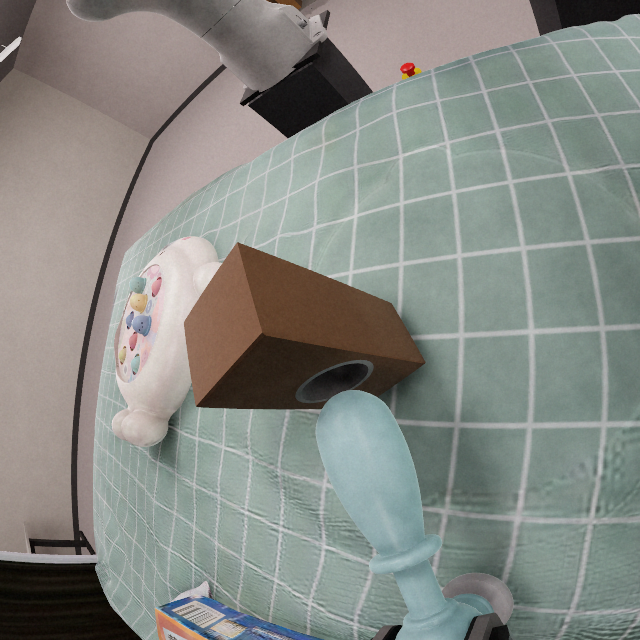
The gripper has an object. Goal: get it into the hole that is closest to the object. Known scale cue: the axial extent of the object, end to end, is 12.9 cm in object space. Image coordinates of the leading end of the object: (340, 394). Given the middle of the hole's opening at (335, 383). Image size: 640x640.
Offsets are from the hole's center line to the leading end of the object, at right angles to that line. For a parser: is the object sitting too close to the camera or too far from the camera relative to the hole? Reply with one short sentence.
It is too close to the camera.

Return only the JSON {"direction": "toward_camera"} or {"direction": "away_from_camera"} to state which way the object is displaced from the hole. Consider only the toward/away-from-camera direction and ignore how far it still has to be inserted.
{"direction": "toward_camera"}

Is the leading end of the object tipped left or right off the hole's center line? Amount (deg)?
1° right
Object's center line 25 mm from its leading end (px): (364, 452)
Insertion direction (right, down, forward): [-0.33, -0.77, 0.54]
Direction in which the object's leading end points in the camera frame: [-0.32, -0.78, 0.53]
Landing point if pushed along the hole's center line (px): (331, 370)
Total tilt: 1°
